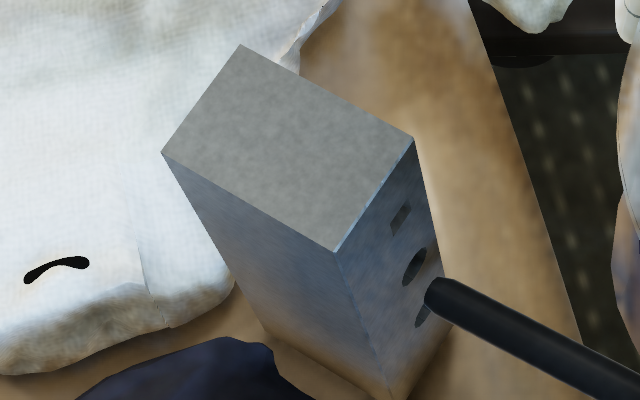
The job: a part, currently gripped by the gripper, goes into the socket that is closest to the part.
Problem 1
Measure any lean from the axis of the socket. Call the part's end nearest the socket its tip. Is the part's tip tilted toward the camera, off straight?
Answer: No.
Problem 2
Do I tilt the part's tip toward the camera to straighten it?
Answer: Yes.
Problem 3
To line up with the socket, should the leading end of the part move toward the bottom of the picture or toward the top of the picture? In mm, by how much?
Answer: up, 3.2 mm
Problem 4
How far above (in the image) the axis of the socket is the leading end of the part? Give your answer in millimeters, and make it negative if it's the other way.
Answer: -3.2
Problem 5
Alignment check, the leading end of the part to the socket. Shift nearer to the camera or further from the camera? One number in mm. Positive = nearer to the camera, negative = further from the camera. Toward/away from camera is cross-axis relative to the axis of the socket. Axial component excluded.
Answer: -3.6
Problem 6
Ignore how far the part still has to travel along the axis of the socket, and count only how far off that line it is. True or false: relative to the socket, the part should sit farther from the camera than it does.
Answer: True
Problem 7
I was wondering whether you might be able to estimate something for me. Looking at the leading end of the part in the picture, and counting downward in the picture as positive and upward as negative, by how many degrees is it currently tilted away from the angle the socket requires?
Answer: +2°
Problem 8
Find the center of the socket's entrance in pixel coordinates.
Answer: (414, 266)
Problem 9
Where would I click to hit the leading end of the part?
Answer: (433, 291)
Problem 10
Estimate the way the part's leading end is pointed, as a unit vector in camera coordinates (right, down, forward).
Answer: [-0.80, -0.40, 0.45]
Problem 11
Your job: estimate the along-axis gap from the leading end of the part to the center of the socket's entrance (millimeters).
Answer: 8.9 mm
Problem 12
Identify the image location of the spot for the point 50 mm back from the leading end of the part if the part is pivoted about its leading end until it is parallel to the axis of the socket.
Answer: (594, 383)
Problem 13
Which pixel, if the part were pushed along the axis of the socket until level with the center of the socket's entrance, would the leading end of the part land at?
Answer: (405, 275)
